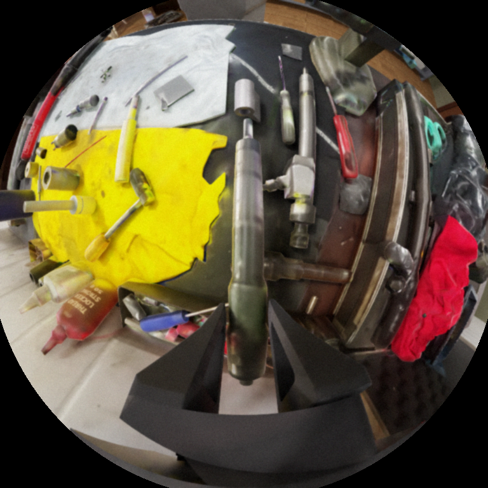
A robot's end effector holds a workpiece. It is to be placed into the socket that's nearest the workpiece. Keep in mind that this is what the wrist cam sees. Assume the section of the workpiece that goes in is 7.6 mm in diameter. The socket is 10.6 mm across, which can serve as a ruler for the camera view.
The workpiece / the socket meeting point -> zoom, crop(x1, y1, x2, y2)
crop(180, 70, 280, 170)
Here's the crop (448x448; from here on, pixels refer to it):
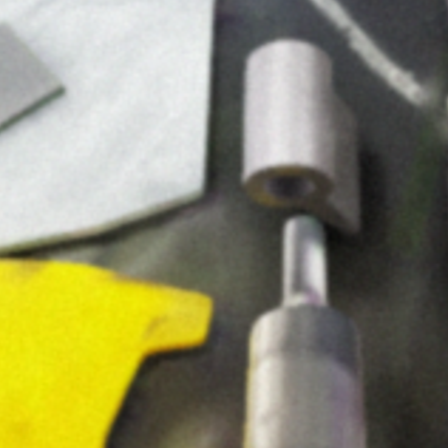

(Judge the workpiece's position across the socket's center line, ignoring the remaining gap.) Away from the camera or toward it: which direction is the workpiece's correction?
Away from the camera.

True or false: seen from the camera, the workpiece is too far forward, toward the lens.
True

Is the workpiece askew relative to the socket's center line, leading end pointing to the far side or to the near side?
Far side

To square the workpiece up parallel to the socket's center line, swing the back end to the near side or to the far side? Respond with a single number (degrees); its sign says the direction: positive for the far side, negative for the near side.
+16
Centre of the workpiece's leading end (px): (304, 226)
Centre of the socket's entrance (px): (288, 187)
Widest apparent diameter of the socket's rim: 50 px
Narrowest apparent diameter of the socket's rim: 24 px
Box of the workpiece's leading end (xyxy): [285, 213, 322, 238]
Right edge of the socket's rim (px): (314, 187)
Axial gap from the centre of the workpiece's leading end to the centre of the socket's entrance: 18 mm
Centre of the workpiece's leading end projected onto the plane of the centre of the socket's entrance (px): (303, 155)
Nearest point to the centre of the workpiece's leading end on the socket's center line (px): (288, 255)
